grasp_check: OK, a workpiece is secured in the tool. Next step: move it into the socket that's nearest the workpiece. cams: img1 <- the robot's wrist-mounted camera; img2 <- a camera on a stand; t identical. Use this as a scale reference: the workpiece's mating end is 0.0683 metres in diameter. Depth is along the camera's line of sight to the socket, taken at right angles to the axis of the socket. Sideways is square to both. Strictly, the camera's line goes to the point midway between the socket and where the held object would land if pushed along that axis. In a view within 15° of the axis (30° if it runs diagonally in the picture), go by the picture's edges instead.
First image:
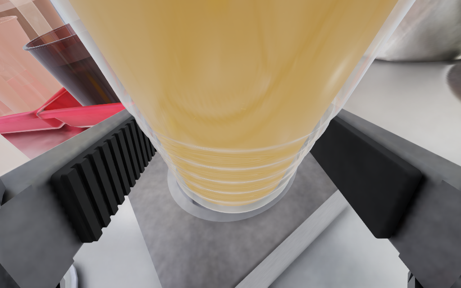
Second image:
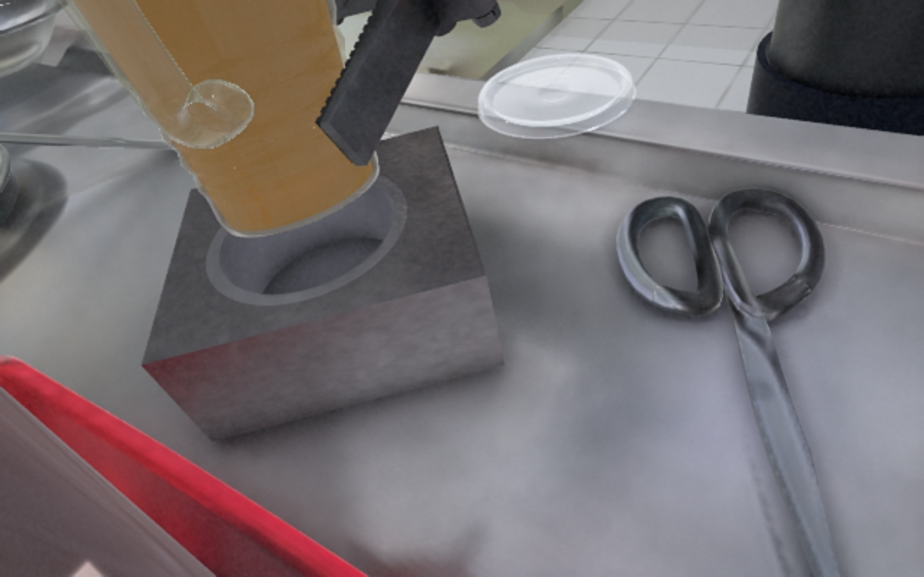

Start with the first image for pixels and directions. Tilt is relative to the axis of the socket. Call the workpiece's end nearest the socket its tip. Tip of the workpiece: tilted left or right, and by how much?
Left by 8°
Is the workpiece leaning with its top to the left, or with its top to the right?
Top to the right
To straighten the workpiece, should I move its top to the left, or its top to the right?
Top to the left
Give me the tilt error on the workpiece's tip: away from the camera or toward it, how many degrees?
Away from the camera, 9°
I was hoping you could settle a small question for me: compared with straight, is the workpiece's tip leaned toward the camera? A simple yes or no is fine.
No
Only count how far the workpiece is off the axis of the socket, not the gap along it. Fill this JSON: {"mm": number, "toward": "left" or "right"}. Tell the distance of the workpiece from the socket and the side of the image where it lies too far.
{"mm": 2, "toward": "right"}
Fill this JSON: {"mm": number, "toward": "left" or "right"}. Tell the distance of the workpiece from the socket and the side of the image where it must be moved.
{"mm": 2, "toward": "left"}
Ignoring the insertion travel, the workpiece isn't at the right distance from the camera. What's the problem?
It's too close to the camera.
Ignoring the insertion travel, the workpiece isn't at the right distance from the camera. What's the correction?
Move it farther from the camera.
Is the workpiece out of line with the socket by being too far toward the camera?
Yes
